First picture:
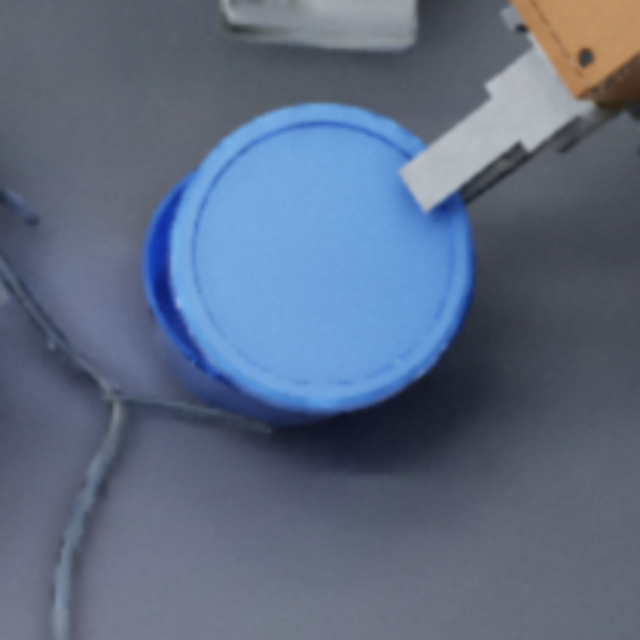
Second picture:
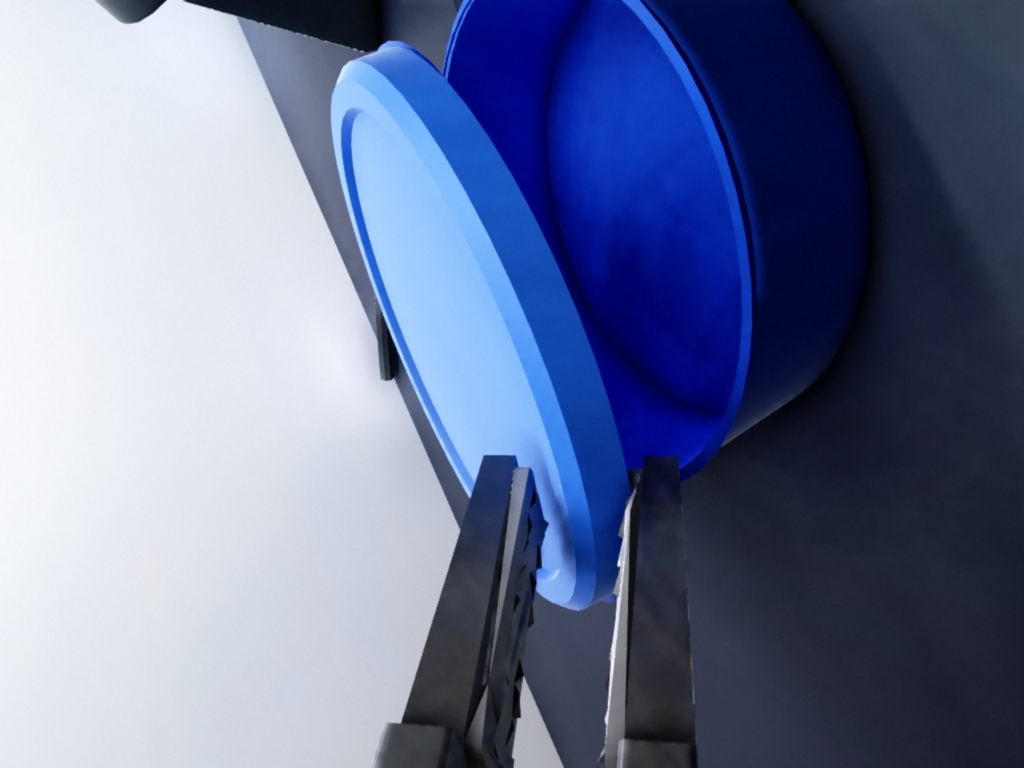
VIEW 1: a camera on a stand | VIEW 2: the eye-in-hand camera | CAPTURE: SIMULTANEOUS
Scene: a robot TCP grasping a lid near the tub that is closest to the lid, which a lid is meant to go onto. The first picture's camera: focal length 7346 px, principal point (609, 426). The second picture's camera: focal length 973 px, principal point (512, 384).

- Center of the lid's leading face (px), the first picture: (320, 261)
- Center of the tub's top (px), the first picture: (284, 265)
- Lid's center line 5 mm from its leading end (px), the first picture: (322, 256)
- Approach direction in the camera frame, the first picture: [-0.11, 0.49, 0.86]
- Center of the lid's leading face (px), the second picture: (488, 333)
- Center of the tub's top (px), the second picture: (564, 231)
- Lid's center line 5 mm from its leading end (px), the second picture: (461, 344)
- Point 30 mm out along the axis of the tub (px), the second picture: (403, 280)
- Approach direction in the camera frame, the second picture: [0.86, -0.32, 0.41]
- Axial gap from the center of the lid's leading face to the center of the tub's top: 17 mm
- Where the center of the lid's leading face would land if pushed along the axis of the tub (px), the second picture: (573, 304)
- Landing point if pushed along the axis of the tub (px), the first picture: (316, 289)

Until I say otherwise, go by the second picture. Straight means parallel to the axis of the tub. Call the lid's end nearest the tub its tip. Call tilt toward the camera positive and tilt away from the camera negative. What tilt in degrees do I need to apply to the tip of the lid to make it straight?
-10.4°

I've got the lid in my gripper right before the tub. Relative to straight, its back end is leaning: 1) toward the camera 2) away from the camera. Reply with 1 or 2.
2

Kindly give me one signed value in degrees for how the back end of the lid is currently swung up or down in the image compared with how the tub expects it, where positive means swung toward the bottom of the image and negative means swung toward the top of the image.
+3.8°

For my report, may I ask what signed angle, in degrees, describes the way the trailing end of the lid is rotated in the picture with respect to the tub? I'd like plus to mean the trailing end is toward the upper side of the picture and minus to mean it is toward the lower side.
-3.8°

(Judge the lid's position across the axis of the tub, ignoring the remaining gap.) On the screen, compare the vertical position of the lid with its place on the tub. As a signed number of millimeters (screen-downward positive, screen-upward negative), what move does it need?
-12 mm

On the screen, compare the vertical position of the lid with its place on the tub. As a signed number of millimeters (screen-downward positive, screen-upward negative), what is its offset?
+12 mm

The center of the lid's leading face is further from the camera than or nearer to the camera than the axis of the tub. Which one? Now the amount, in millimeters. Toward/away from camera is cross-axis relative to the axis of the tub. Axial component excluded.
4 mm further

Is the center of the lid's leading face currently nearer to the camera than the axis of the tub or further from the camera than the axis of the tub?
Further
